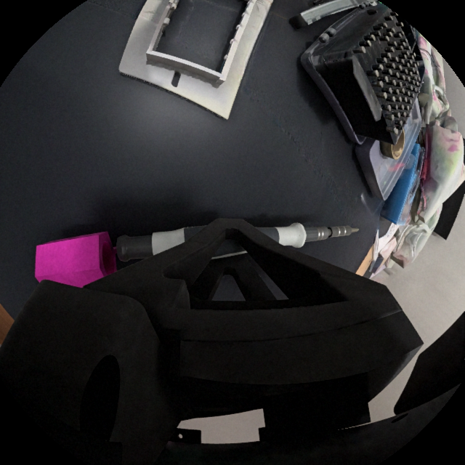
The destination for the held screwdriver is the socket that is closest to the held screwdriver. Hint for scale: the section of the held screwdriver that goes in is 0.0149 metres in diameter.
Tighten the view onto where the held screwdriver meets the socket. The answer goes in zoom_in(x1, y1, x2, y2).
zoom_in(90, 190, 200, 300)
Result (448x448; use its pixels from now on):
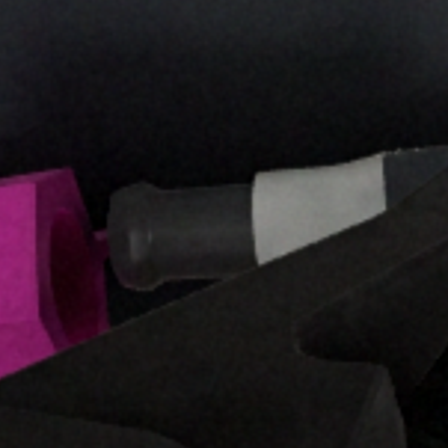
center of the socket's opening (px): (75, 282)
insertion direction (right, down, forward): [-0.93, 0.14, -0.34]
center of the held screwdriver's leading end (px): (122, 237)

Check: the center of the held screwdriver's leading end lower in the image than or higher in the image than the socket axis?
higher
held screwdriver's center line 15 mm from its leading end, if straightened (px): (235, 220)

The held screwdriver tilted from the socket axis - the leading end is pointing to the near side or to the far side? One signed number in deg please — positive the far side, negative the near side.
5

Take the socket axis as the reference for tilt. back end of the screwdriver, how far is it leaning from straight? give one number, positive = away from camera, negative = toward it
-5°

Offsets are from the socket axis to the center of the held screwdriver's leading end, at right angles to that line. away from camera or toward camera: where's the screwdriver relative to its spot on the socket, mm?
away from camera, 7.6 mm

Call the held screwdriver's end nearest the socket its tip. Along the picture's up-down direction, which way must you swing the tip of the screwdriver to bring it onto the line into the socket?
Downward

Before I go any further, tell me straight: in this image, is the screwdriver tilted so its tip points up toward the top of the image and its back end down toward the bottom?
Yes
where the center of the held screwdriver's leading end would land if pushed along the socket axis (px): (87, 242)
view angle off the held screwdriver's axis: 71°
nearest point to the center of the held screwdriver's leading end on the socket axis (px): (113, 276)
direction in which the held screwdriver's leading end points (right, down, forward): [-0.96, 0.07, -0.26]
